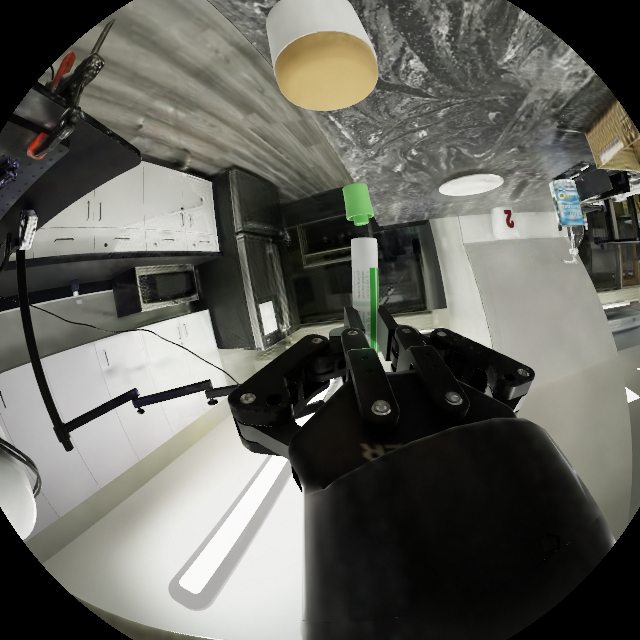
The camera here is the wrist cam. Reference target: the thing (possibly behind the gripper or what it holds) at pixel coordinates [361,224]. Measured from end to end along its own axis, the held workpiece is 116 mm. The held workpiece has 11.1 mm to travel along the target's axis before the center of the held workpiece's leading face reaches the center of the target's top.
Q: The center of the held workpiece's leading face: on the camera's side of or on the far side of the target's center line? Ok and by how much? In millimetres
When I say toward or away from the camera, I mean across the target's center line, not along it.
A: Hard to tell from this view: somewhere between 7.0 mm to the camera's side and 9.0 mm to the far side. A closer look or another angle would help.

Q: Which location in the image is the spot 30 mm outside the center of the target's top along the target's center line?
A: (369, 267)

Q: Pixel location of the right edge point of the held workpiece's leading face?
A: (376, 238)

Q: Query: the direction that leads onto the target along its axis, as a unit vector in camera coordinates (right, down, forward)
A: [-0.16, -0.97, -0.15]

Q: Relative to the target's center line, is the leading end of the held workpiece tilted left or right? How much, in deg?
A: 7.1 degrees right

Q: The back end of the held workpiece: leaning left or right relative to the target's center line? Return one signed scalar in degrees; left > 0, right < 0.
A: 7.1

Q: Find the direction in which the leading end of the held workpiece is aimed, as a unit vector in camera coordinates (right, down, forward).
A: [-0.04, -0.99, -0.17]

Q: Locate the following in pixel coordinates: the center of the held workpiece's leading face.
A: (363, 239)

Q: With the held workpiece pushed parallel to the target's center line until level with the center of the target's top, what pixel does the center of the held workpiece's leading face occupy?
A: (361, 222)

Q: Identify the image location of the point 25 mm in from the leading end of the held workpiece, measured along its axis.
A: (365, 277)

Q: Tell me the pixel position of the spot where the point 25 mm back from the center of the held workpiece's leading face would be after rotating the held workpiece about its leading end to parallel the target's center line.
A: (370, 276)

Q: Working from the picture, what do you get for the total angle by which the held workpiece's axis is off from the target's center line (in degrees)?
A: 7.2
